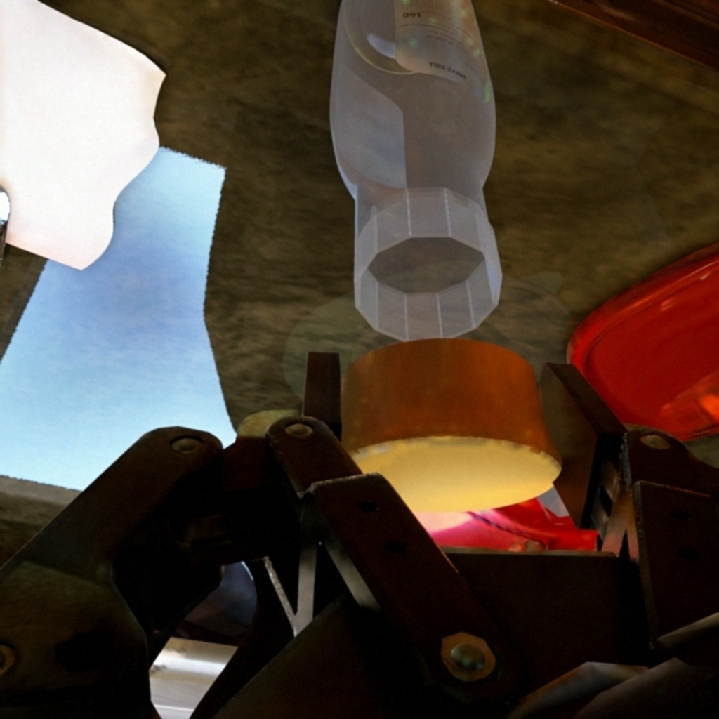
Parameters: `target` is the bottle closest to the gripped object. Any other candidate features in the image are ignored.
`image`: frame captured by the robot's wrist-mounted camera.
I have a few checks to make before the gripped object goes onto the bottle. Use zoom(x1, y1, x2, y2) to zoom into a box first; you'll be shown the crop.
zoom(180, 120, 610, 550)
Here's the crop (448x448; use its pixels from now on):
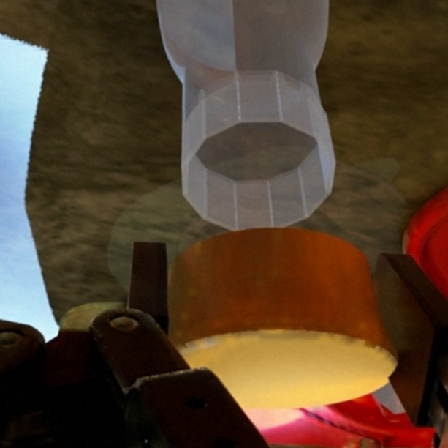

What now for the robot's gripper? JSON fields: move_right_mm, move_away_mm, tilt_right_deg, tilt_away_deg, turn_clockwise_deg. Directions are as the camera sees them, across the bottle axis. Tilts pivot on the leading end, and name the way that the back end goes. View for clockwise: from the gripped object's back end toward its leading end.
{"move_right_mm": -0.4, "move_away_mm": 3.4, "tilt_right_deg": 2, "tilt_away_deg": -15, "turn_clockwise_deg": 0}

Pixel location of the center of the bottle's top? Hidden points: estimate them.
(258, 178)

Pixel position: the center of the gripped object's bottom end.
(267, 275)

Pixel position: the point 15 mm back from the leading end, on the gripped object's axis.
(270, 338)

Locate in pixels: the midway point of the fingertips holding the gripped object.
(265, 282)

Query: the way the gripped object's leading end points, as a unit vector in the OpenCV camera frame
[0.01, -0.88, 0.47]

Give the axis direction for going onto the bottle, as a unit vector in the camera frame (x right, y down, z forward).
[0.01, -0.73, 0.68]

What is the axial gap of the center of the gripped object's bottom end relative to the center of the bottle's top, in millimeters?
37.1

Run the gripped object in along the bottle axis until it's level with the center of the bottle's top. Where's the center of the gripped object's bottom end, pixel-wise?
(258, 168)
